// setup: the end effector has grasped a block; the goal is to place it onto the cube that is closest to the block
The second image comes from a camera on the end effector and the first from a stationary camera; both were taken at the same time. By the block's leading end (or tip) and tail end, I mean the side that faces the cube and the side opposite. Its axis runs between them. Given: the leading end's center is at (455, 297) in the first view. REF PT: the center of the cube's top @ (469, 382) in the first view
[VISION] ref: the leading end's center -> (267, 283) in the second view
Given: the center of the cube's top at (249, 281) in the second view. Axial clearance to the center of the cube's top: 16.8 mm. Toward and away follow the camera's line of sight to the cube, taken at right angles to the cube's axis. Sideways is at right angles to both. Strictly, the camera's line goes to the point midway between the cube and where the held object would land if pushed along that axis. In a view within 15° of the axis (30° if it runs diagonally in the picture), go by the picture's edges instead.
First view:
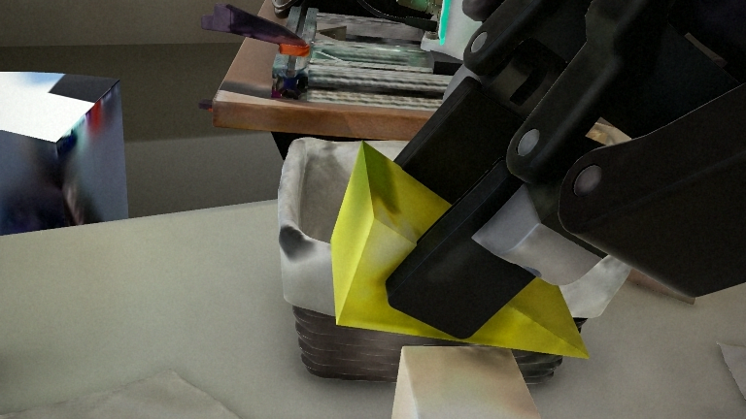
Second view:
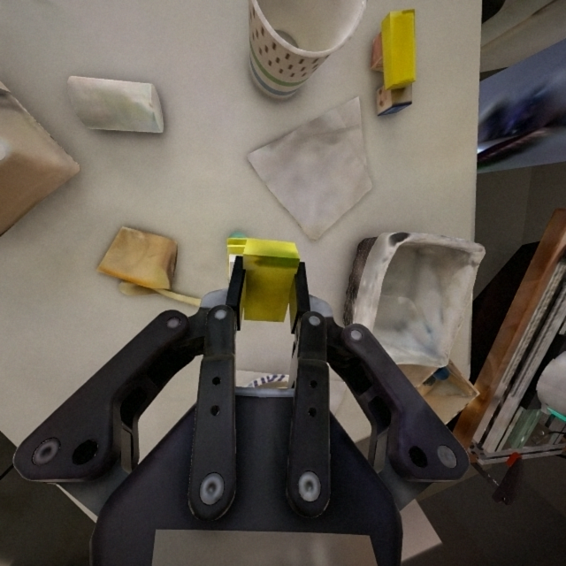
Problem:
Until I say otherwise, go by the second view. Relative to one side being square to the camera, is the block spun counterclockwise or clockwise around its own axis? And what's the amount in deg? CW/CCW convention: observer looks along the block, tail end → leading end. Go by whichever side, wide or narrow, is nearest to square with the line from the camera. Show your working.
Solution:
Across its leading end, its midline runs from (245, 282) to (288, 285)
Square to the camera, that would run from (245, 283) to (288, 283)
So it's rolled about 4° clockwise
Answer: Clockwise, 4°

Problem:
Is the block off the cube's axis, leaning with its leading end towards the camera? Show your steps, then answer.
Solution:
Leading end at (267, 283)
20 mm back along its center line: (267, 298)
If it were straight, that would be at (272, 294)
The difference has a component of 2.4 px away from the camera
At about 1.54 px/mm, that's 2.4 / 1.54 = 1.6 mm
Its tail end leans asin(1.6 / 20) = 5° that way, so its leading end points towards the camera
Answer: Yes

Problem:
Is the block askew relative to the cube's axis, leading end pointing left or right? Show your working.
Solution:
Leading end at (267, 283)
20 mm back along its center line: (267, 298)
If it were straight, that would be at (272, 294)
The difference has a component of 7.0 px left
At about 1.68 px/mm, that's 7.0 / 1.68 = 4.2 mm
Its tail end leans asin(4.2 / 20) = 12° that way, so its leading end points right
Answer: Right

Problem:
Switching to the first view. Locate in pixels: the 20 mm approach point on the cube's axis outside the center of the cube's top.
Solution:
(483, 313)

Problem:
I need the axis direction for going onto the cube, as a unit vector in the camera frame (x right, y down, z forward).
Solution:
[-0.10, 0.89, 0.45]

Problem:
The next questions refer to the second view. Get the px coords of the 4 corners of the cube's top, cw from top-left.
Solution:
(229, 261), (269, 262), (267, 299), (228, 299)

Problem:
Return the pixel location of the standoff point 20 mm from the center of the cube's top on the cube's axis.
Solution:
(251, 290)

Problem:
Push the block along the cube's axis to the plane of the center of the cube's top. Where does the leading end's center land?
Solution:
(263, 277)

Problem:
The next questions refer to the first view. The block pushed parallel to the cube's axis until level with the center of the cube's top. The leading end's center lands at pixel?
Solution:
(445, 354)
